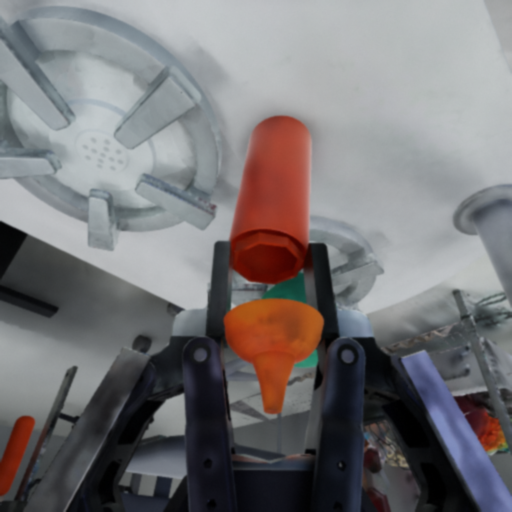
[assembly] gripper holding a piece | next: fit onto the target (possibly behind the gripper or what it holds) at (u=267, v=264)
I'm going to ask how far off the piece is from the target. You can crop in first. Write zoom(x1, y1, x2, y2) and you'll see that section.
zoom(120, 230, 380, 490)
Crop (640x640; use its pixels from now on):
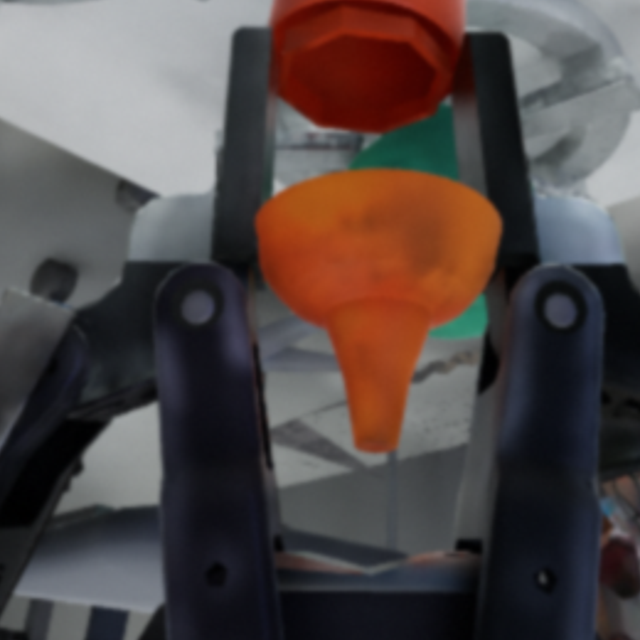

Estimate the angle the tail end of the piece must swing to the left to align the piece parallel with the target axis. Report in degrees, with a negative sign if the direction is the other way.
3

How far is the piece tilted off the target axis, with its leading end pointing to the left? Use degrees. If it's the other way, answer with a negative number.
3

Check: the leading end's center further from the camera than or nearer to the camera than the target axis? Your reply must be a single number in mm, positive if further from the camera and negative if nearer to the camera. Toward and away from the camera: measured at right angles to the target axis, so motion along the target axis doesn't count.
-3.1

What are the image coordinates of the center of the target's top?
[362, 85]

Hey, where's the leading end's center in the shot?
[376, 231]

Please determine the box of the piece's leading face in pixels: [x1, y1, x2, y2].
[252, 165, 500, 284]

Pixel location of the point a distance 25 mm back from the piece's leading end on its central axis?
[385, 412]

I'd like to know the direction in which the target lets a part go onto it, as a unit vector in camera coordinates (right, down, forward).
[0.04, -0.78, 0.63]

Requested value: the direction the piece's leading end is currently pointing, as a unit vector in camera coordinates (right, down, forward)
[-0.01, -0.77, 0.63]

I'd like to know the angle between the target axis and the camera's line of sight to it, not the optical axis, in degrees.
53°

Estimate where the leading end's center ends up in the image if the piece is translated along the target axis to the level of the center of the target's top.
[377, 74]

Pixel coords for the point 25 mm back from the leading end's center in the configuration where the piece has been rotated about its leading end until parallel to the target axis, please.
[374, 413]

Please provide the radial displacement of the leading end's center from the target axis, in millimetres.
4.0 mm
